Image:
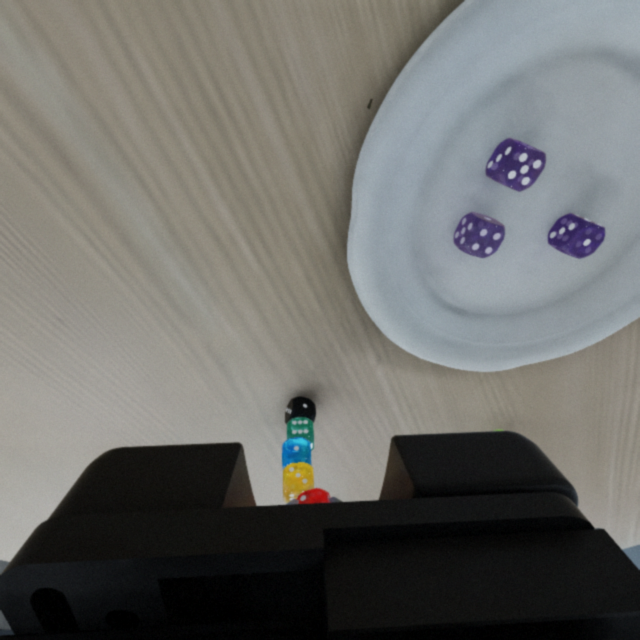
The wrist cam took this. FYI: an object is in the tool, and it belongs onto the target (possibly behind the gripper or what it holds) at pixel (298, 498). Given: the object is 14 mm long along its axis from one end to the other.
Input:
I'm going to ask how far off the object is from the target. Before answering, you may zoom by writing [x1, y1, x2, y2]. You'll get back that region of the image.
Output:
[250, 420, 380, 550]
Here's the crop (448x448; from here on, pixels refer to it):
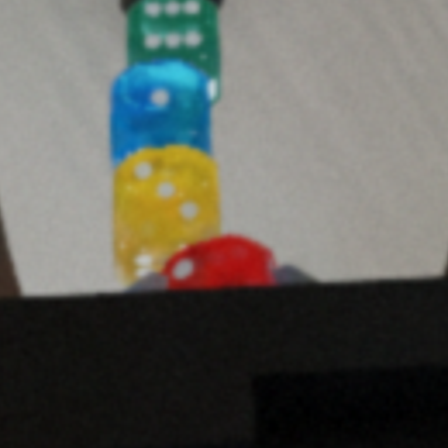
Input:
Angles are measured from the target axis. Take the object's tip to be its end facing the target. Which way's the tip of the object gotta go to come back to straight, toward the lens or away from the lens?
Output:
Toward
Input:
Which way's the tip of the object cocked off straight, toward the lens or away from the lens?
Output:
Away
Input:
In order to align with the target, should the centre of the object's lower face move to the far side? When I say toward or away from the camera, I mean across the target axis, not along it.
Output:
yes
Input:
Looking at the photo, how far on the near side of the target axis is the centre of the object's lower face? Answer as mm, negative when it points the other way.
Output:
6.1
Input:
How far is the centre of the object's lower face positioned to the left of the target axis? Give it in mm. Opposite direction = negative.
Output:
-7.0
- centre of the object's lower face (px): (223, 274)
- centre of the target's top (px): (168, 271)
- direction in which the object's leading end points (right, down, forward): [-0.05, -0.38, 0.92]
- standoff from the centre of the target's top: 4.1 mm
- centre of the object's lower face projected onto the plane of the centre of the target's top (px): (222, 242)
